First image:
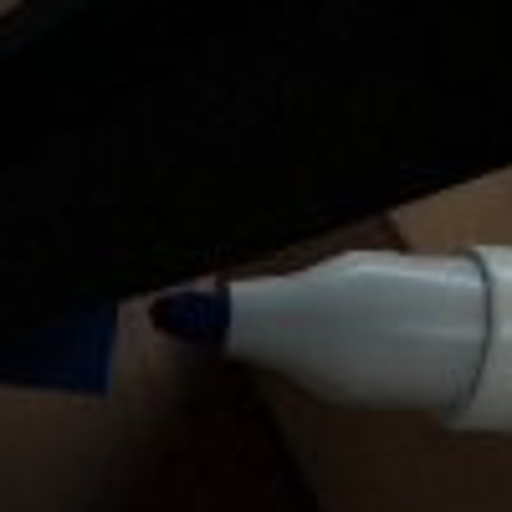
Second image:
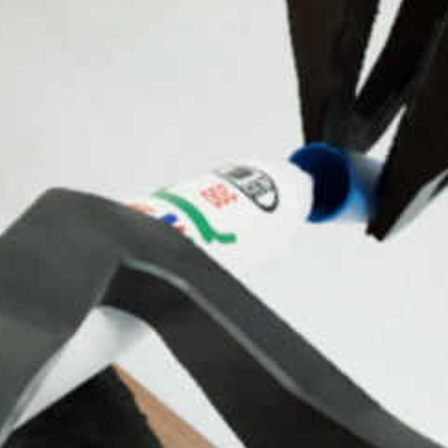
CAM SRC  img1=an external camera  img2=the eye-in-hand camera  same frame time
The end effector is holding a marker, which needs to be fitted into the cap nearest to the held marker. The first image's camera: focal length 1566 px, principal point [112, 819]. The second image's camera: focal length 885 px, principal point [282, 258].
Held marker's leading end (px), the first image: [148, 312]
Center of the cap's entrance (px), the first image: [115, 302]
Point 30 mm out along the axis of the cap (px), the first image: [468, 335]
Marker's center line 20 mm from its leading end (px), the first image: [372, 330]
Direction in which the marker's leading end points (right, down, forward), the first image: [-0.98, -0.02, -0.19]
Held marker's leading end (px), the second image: [308, 180]
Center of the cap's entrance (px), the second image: [316, 182]
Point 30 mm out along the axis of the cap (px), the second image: [250, 172]
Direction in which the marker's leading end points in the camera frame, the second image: [0.34, -0.23, 0.91]
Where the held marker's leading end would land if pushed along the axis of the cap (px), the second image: [313, 181]
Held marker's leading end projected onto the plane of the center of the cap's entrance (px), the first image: [114, 309]
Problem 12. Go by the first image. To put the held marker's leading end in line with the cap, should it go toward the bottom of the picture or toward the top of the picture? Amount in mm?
0.5 mm up
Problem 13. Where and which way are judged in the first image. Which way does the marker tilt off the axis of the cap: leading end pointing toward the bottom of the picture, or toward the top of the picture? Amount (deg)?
1° down
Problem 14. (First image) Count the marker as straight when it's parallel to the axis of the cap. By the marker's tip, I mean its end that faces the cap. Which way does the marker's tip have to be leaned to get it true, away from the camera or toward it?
Away
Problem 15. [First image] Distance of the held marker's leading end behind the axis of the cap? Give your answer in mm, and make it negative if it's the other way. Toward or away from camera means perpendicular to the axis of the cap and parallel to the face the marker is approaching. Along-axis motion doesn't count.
-0.5
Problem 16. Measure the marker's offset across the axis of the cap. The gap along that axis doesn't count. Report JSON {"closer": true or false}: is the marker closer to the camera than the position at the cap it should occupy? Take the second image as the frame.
{"closer": false}
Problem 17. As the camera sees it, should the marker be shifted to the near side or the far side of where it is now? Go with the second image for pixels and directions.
the near side
